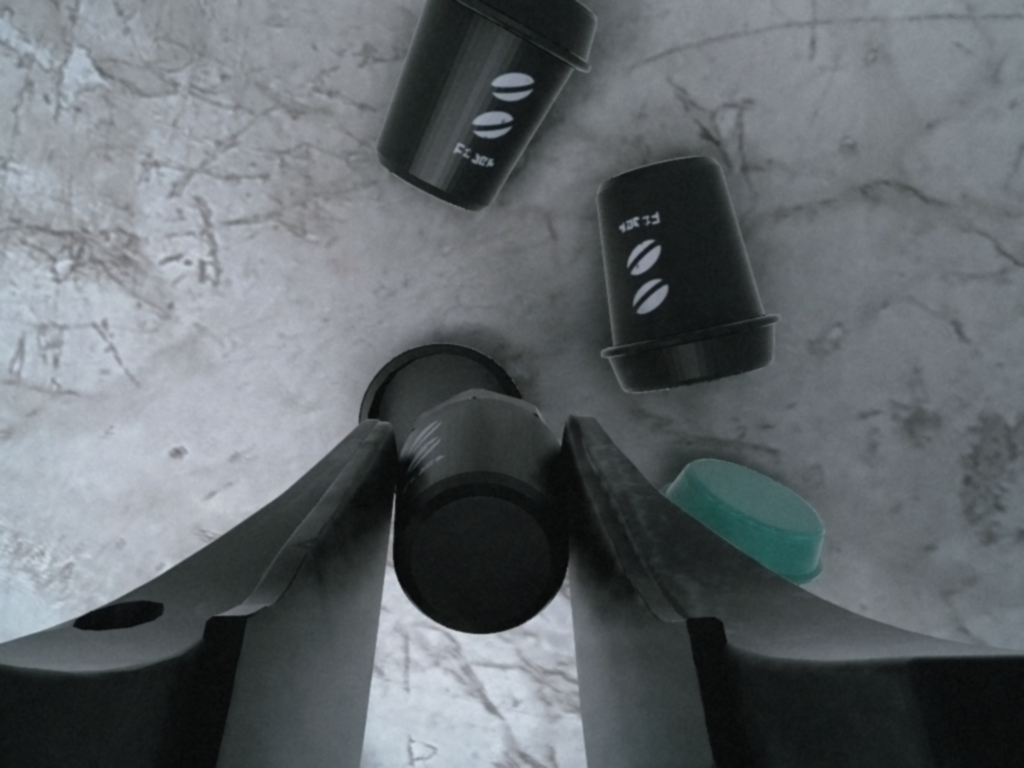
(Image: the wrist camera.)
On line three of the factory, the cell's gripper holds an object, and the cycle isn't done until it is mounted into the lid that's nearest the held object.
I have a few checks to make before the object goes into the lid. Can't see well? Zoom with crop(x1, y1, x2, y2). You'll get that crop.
crop(270, 260, 690, 680)
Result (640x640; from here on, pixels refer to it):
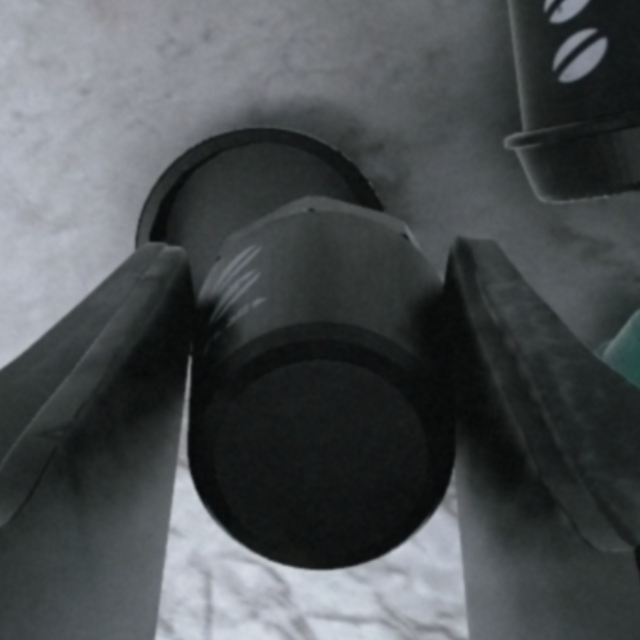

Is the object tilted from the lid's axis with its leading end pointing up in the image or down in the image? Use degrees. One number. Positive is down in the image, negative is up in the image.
-3

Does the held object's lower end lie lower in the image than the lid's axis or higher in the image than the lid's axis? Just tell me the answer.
Lower

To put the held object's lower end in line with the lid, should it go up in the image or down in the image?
Up

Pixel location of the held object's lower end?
(324, 313)

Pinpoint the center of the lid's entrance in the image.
(263, 255)

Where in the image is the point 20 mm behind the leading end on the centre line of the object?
(323, 374)

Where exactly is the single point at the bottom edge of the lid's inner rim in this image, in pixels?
(265, 365)

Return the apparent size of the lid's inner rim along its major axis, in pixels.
228

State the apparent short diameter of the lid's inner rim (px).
219

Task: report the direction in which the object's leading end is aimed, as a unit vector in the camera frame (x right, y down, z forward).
[-0.03, -0.24, 0.97]

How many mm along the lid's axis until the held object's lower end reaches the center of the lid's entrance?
Unclear when looking along the axis: probably 13 to 33 mm. A look from the side would settle it.

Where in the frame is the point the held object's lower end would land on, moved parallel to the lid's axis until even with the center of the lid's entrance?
(325, 263)
